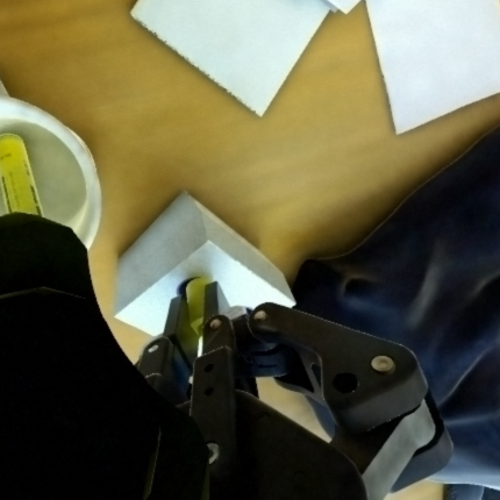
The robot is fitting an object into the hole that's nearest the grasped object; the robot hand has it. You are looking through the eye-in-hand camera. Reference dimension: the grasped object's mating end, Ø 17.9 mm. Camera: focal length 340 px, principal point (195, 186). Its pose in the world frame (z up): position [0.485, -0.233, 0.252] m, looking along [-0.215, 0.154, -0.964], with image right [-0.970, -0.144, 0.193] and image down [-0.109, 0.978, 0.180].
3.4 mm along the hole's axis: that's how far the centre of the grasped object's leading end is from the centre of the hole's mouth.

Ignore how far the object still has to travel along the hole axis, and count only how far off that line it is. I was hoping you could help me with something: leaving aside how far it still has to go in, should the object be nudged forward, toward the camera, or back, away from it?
back

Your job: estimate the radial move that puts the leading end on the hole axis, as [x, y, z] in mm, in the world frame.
[1.6, 5.8, -2.3]

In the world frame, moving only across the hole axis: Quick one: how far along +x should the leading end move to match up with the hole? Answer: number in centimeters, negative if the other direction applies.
0.16

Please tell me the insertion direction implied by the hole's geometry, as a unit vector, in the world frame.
[0.00, -0.38, -0.93]

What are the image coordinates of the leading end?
(200, 287)

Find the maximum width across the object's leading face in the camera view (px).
28

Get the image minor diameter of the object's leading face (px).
19

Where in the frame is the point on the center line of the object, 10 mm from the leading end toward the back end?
(202, 301)

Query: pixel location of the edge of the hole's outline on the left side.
(178, 292)

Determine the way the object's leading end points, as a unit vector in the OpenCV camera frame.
[-0.12, -0.53, 0.84]

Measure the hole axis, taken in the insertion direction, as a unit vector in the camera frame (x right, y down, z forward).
[-0.12, -0.54, 0.83]

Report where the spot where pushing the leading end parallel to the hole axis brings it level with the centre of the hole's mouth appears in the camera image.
(199, 282)

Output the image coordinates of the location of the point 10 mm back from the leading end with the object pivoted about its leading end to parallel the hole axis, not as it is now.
(202, 302)
